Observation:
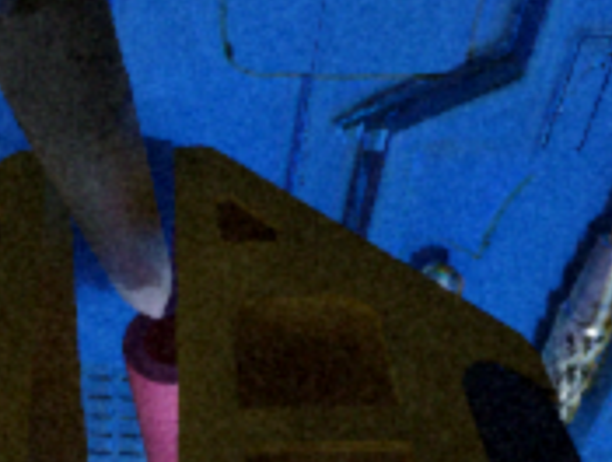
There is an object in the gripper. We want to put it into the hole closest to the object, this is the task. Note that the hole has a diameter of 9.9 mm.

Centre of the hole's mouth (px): (173, 340)
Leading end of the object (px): (156, 312)
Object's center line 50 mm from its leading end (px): (135, 260)
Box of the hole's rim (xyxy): [143, 315, 204, 365]
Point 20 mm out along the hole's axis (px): (159, 257)
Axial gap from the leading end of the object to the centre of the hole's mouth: 1.9 mm
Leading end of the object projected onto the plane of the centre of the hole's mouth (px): (157, 319)
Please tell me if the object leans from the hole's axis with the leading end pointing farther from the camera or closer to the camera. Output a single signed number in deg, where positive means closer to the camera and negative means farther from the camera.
-32
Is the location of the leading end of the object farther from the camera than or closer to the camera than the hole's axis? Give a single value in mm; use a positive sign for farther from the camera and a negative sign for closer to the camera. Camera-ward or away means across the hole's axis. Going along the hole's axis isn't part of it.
+4.7
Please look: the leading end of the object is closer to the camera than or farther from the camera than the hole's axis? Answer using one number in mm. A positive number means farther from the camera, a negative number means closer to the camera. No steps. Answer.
+4.7
